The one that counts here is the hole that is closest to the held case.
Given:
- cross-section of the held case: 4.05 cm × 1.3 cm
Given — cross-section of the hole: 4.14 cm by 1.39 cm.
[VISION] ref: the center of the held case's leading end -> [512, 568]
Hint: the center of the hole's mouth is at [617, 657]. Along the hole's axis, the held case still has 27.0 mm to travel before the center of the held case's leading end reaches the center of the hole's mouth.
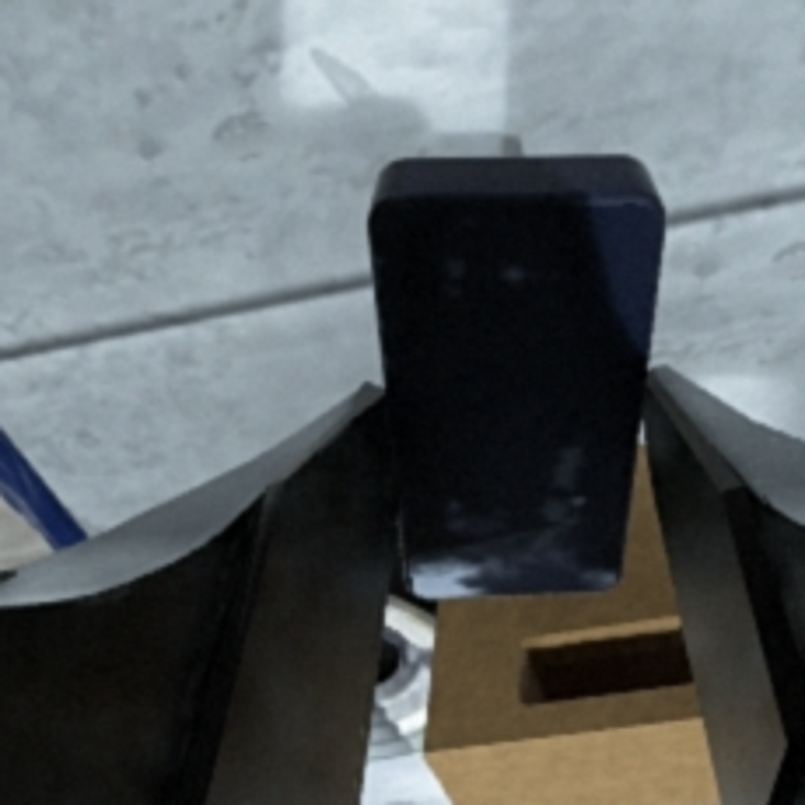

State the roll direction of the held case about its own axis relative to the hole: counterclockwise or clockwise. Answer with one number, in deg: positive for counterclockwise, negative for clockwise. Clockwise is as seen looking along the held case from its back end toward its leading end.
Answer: +3.3
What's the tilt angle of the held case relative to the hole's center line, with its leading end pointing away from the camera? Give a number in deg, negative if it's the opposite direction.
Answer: +5.4
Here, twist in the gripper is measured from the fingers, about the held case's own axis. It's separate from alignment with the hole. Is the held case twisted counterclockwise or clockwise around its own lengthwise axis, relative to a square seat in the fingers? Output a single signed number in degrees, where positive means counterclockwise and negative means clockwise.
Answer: +1.9
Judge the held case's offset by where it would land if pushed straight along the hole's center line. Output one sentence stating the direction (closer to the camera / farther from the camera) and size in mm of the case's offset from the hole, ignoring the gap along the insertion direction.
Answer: The case is 9 mm farther from the camera.
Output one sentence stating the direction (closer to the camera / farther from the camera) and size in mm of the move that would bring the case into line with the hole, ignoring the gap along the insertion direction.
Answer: Move it 9 mm closer to the camera.
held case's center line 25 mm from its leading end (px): [513, 480]
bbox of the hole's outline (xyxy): [519, 611, 727, 706]
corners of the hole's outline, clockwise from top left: [519, 638], [712, 611], [727, 679], [519, 706]
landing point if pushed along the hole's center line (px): [546, 647]
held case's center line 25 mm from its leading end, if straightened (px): [476, 481]
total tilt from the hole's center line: 15.5°
